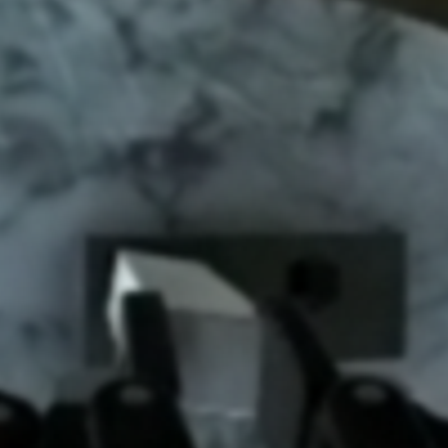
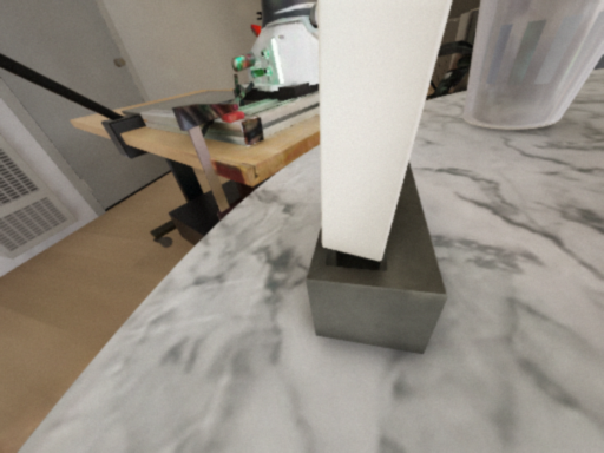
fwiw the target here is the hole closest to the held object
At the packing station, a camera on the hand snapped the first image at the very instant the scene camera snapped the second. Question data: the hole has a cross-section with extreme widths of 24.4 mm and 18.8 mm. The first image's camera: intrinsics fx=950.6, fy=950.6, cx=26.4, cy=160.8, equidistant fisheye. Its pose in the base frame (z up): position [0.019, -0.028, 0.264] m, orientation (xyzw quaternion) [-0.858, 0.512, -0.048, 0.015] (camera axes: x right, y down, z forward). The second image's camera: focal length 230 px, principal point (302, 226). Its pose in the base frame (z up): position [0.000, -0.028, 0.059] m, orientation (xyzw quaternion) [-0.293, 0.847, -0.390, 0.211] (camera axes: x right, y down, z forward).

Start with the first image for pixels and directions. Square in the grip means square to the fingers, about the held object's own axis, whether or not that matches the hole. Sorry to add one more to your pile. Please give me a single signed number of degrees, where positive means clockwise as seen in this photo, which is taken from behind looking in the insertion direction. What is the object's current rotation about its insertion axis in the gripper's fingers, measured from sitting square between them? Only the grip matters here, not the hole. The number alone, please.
7

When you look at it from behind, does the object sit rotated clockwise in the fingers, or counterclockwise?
clockwise

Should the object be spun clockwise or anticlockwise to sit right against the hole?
anticlockwise

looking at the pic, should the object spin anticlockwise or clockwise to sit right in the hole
anticlockwise

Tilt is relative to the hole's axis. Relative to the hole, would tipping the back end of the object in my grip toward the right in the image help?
Yes

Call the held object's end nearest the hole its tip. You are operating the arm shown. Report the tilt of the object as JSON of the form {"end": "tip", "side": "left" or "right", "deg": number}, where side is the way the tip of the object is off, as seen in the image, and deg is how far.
{"end": "tip", "side": "right", "deg": 6}

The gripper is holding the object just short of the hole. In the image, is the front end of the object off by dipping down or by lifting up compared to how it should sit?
up
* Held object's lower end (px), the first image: (155, 288)
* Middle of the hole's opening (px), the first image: (151, 285)
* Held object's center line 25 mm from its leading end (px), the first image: (164, 302)
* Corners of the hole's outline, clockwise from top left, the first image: (107, 252), (193, 251), (193, 318), (107, 320)
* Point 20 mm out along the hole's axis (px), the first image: (166, 290)
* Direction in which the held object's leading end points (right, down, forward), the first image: [0.04, -0.01, 1.00]
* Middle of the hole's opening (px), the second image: (357, 241)
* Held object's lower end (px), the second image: (358, 228)
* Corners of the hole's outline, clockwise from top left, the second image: (334, 219), (384, 221), (387, 271), (324, 265)
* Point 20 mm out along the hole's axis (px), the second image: (358, 191)
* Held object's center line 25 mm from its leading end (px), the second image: (368, 159)
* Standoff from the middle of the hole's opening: 6.0 mm
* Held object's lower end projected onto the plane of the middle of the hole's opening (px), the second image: (358, 241)
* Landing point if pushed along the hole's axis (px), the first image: (150, 287)
